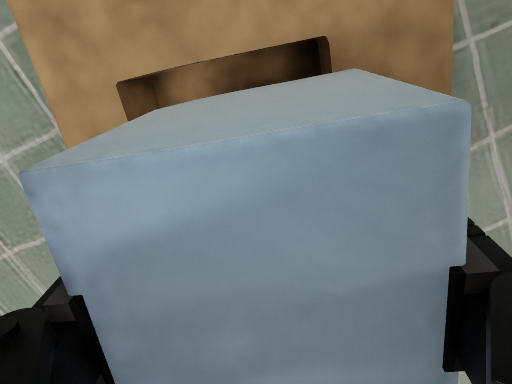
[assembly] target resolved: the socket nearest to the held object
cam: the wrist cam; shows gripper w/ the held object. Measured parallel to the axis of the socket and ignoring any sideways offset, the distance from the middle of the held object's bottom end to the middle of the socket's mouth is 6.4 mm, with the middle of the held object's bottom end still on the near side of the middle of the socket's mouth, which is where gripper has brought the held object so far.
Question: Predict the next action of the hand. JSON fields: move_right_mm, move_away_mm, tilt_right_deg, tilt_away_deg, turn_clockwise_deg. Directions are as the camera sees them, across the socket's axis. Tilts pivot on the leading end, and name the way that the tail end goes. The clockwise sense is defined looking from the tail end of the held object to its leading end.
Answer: {"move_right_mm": -12.2, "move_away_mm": -4.3, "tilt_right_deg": 0, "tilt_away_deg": 1, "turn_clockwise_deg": 0}

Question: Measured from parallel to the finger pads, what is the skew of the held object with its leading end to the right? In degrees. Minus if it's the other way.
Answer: -0.3
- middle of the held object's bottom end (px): [269, 188]
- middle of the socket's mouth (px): [240, 165]
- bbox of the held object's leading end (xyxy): [151, 67, 371, 280]
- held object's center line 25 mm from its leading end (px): [267, 218]
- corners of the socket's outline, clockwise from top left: [113, 78], [328, 34], [348, 240], [173, 262]
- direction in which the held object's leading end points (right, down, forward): [0.06, -0.37, 0.93]
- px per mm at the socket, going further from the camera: 2.5
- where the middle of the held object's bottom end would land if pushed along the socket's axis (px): [269, 182]
